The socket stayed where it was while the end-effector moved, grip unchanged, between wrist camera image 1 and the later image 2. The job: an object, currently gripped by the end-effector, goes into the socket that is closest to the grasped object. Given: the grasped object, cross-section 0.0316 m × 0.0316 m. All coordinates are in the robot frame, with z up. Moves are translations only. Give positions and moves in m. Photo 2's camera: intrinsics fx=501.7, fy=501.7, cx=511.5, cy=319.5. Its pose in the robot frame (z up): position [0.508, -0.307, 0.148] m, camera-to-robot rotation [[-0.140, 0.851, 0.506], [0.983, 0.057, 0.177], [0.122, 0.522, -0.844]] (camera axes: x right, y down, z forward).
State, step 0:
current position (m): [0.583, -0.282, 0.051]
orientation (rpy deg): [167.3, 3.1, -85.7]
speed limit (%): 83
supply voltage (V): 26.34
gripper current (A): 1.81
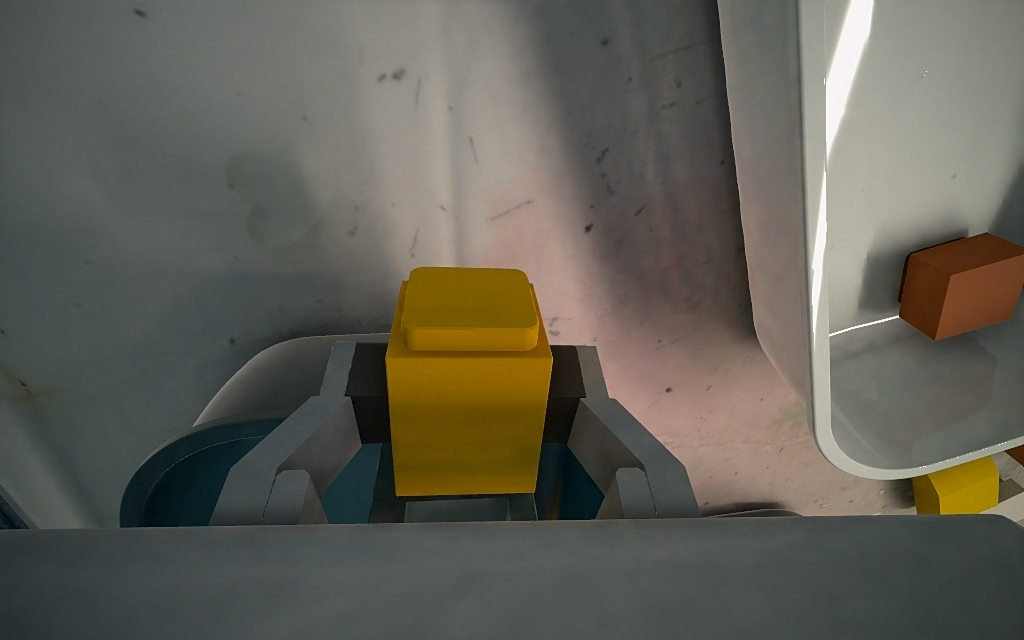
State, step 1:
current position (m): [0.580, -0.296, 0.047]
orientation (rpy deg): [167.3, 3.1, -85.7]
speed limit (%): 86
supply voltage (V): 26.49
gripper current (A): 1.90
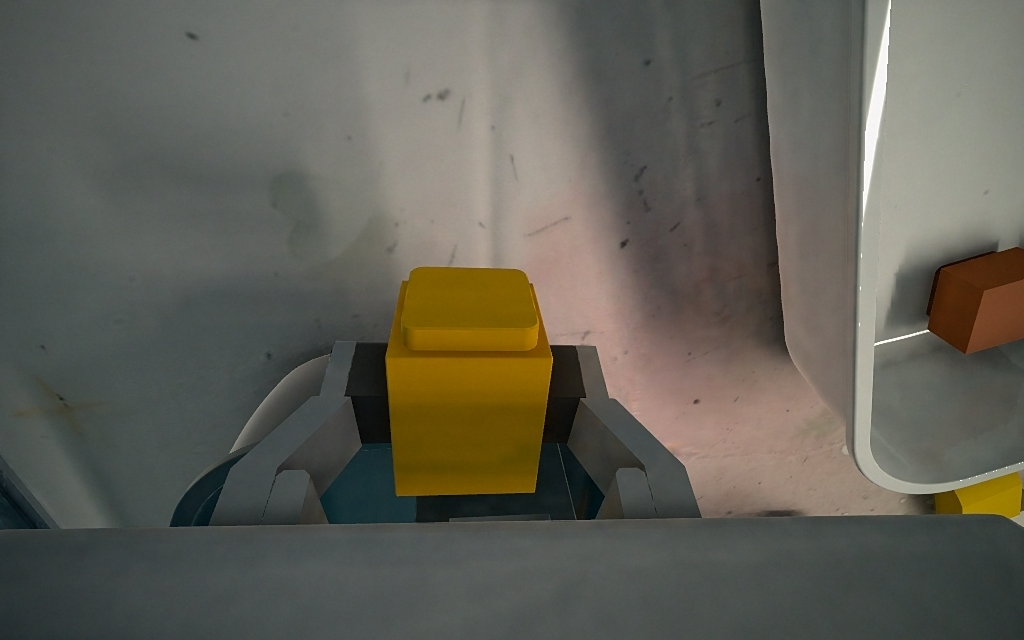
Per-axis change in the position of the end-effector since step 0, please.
[-0.003, -0.014, -0.004]
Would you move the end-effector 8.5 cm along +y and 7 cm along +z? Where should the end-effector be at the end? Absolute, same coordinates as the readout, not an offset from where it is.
[0.580, -0.211, 0.117]
